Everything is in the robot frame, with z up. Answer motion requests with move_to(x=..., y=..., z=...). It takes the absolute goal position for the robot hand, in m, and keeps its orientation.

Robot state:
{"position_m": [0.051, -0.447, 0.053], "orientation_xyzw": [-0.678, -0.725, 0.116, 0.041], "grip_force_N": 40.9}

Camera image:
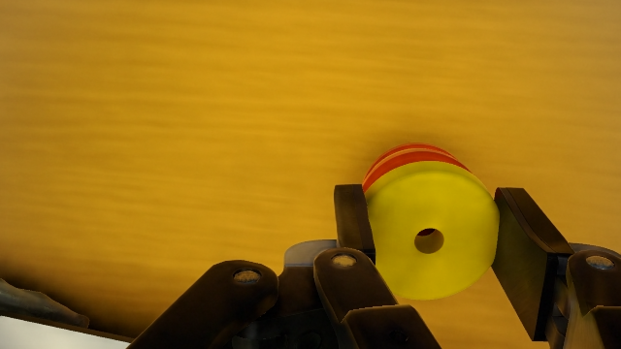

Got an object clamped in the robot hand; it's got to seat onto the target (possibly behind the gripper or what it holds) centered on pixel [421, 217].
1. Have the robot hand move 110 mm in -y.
move_to(x=0.051, y=-0.557, z=0.053)
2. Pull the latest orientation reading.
[-0.678, -0.725, 0.116, 0.041]
